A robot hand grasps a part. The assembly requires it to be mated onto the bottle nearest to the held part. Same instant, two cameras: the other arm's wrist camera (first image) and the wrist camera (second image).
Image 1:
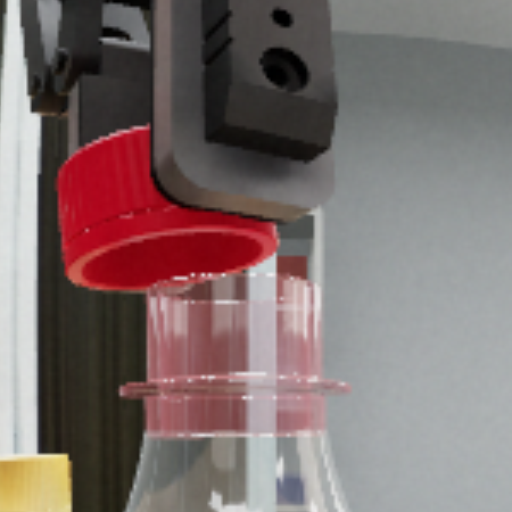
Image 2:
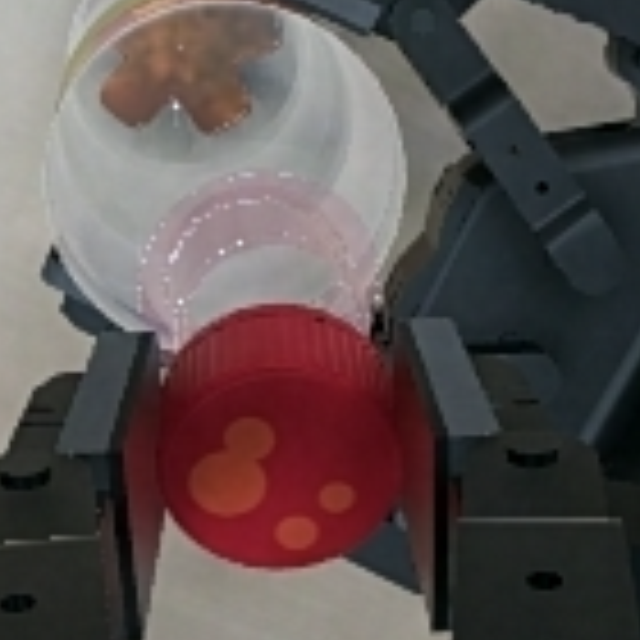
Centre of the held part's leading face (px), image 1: [172, 261]
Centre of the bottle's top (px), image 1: [233, 287]
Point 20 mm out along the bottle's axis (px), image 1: [234, 160]
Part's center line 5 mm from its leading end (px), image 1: [168, 228]
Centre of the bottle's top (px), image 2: [272, 329]
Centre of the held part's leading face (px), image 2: [277, 408]
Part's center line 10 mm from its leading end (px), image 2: [280, 450]
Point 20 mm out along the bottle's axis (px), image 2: [296, 393]
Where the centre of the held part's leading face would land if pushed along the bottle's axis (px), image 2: [274, 397]
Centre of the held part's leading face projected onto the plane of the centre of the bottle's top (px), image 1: [172, 283]
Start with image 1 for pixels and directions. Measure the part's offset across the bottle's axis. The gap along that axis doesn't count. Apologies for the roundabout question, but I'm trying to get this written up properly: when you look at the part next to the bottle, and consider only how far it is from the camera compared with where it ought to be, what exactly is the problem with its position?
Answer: It's too close to the camera
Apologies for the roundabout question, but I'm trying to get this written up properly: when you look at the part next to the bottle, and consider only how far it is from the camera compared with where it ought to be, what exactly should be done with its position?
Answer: Move it farther from the camera
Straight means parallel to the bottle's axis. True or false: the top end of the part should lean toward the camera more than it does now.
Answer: True
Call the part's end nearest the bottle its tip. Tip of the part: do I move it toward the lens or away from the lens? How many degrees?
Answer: Away from the lens, 3°
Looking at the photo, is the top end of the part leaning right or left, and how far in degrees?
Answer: Left, 7°
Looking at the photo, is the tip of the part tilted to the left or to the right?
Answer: To the right.
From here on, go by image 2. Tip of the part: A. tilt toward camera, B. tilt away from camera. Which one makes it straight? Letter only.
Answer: B
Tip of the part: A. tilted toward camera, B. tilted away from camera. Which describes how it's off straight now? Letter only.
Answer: A
